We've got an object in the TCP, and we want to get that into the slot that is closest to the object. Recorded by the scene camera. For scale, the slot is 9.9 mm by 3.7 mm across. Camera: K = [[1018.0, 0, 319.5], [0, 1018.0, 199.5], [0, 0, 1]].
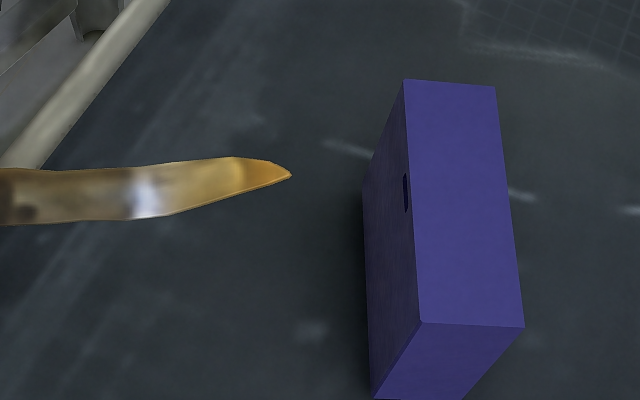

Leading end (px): [291, 173]
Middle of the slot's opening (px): [405, 192]
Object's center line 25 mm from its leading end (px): [177, 180]
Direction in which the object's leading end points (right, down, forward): [1.00, -0.07, 0.04]
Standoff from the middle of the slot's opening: 28 mm
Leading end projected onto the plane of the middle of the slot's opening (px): [415, 182]
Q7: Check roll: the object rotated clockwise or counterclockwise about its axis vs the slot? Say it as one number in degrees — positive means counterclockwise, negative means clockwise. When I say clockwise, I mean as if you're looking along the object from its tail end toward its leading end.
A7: -23
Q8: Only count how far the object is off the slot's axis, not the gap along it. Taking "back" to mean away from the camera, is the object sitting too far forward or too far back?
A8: too far forward
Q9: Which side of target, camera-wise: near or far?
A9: Near.
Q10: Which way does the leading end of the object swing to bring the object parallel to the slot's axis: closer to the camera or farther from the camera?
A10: Farther
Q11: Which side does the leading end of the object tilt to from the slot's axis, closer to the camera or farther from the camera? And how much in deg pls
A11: 7° closer
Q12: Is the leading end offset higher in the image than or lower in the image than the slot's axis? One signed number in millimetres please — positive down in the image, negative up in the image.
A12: -2
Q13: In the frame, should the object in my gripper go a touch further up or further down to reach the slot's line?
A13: down
